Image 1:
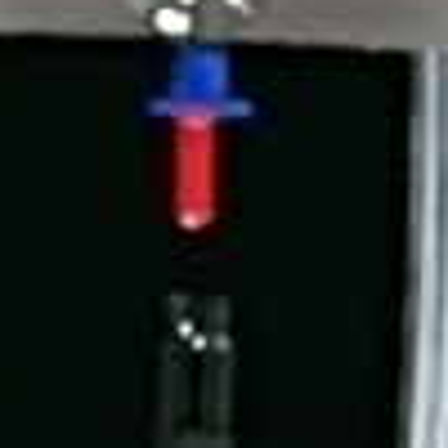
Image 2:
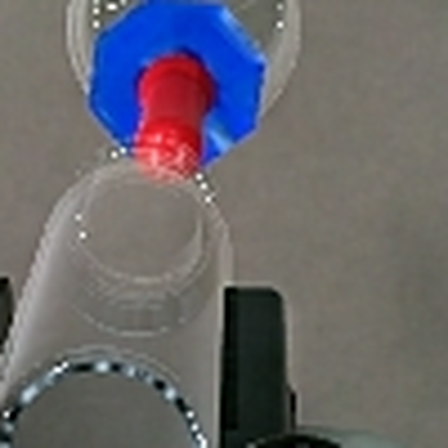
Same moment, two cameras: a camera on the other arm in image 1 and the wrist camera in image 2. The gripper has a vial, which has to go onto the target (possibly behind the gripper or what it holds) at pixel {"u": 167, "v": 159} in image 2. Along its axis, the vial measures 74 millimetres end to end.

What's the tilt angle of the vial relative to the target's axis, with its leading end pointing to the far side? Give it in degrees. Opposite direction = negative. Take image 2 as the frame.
-0.3
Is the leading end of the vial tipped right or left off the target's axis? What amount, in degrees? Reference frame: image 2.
0.0°
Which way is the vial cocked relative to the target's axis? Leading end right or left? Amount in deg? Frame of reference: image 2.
0.0°
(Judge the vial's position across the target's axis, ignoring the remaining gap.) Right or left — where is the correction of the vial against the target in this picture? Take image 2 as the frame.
Right
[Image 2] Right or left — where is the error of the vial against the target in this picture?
Left
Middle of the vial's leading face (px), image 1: (199, 296)
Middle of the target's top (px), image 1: (194, 224)
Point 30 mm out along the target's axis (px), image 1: (192, 302)
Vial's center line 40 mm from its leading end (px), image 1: (195, 400)
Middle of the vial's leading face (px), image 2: (145, 204)
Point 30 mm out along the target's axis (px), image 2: (158, 224)
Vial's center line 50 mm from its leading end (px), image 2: (118, 360)
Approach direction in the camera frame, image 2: [0.02, -0.20, 0.98]
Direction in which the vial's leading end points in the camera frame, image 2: [0.02, -0.20, 0.98]
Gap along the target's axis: 27 mm
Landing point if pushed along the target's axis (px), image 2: (155, 147)
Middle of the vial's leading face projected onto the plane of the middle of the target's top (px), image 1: (201, 224)
